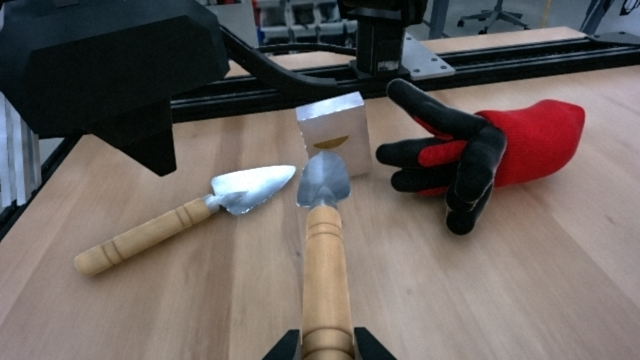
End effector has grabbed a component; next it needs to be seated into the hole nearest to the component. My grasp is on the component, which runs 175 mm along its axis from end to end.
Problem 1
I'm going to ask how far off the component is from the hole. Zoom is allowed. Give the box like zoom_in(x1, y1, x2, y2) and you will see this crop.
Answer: zoom_in(240, 80, 410, 250)
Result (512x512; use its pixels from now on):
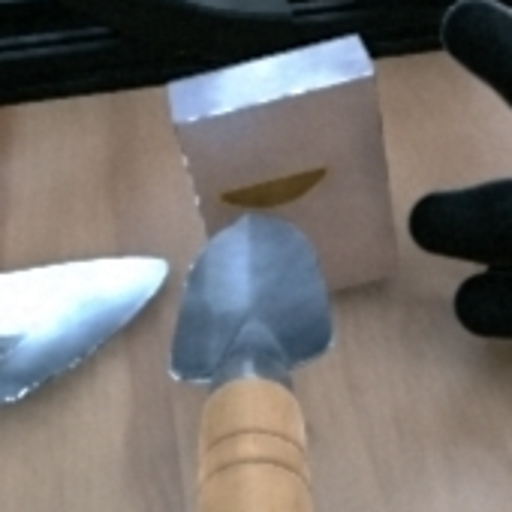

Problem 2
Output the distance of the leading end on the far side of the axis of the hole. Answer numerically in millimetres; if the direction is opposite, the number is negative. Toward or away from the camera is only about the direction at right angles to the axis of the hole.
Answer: -8.9

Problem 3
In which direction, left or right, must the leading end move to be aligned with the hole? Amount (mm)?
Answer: 7.6 mm right

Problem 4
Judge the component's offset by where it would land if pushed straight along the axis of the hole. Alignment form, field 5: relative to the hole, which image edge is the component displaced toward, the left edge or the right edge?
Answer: Left edge

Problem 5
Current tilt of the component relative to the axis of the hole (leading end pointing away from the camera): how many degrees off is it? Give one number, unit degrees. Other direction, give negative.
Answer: 11

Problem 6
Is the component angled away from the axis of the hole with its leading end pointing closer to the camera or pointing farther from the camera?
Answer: farther

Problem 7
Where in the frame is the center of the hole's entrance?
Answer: (275, 193)

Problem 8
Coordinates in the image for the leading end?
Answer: (249, 213)

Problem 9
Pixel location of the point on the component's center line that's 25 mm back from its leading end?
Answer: (251, 262)

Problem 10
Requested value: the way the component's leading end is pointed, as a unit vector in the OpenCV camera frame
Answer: [0.00, -0.51, 0.86]

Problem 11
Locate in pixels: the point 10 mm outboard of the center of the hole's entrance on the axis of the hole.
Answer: (282, 215)

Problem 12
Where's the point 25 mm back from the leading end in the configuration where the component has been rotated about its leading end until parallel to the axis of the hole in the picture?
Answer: (265, 277)

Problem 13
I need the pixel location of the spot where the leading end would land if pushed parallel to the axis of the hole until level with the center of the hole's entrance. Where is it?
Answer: (239, 173)
